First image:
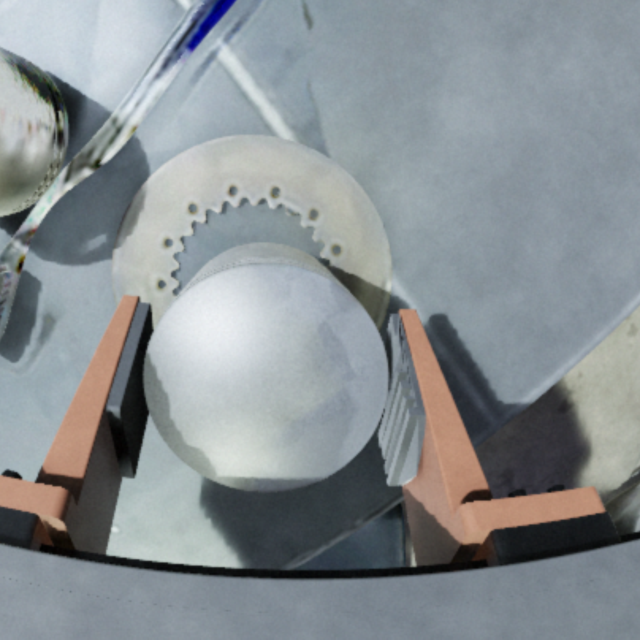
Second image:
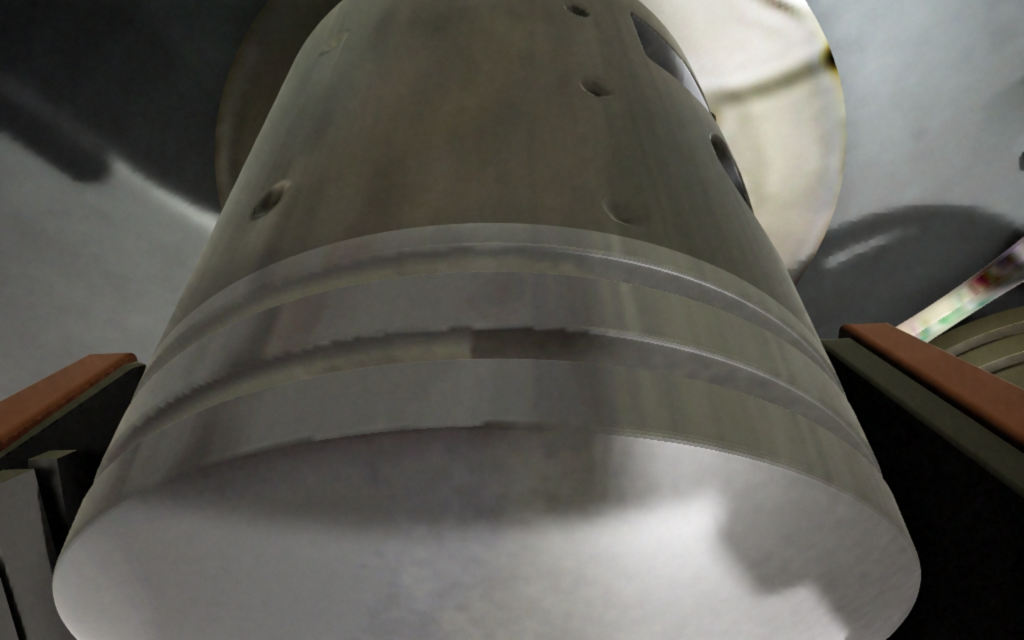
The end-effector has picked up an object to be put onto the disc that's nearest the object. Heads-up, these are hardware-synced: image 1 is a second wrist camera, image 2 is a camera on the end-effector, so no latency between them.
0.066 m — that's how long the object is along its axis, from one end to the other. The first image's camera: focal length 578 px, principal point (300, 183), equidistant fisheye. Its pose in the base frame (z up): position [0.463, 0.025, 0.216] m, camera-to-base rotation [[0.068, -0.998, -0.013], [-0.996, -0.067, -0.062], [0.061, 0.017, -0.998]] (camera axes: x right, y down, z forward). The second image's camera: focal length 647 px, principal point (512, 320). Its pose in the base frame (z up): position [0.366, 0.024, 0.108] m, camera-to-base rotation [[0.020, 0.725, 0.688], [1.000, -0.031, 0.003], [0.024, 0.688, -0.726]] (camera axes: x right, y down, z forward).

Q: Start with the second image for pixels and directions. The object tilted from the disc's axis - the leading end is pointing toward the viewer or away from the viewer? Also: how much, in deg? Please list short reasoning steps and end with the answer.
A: Leading end at (494, 178)
50 mm back along its center line: (494, 521)
If it were straight, that would be at (496, 506)
The difference has a component of 14.7 px away from the viewer
At about 6.38 px/mm, that's 14.7 / 6.38 = 2.3 mm
Its tail end leans asin(2.3 / 50) = 3° that way, so its leading end points toward the viewer
=> 3° toward
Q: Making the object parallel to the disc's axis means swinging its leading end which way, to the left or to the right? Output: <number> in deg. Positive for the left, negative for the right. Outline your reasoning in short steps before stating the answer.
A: Leading end at (494, 178)
50 mm back along its center line: (494, 521)
If it were straight, that would be at (496, 506)
The difference has a component of 3.4 px to the left
At about 12.22 px/mm, that's 3.4 / 12.22 = 0.3 mm
Its tail end leans asin(0.3 / 50) = 0° that way
=> 0
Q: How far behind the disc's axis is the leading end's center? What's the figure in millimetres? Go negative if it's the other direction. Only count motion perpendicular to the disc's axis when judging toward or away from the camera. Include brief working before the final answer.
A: Leading end at (494, 178), disc at (530, 231)
Gap along the axis ≈ 8.3 mm
Pushed straight on, it lands at (493, 148)
Its miss has a component of 84.3 px toward the viewer
Scale that way ≈ 5.6 px/mm
Offset = 84.3 / 5.6 = 15.1 mm
=> -15.1
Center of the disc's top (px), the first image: (251, 278)
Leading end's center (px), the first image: (264, 328)
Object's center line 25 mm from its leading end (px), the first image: (265, 347)
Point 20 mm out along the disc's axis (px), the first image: (249, 290)
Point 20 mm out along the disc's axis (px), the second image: (537, 315)
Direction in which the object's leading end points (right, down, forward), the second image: [-0.02, -0.72, 0.69]
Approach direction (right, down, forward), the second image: [-0.02, -0.69, 0.73]
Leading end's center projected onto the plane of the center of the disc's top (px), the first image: (264, 321)
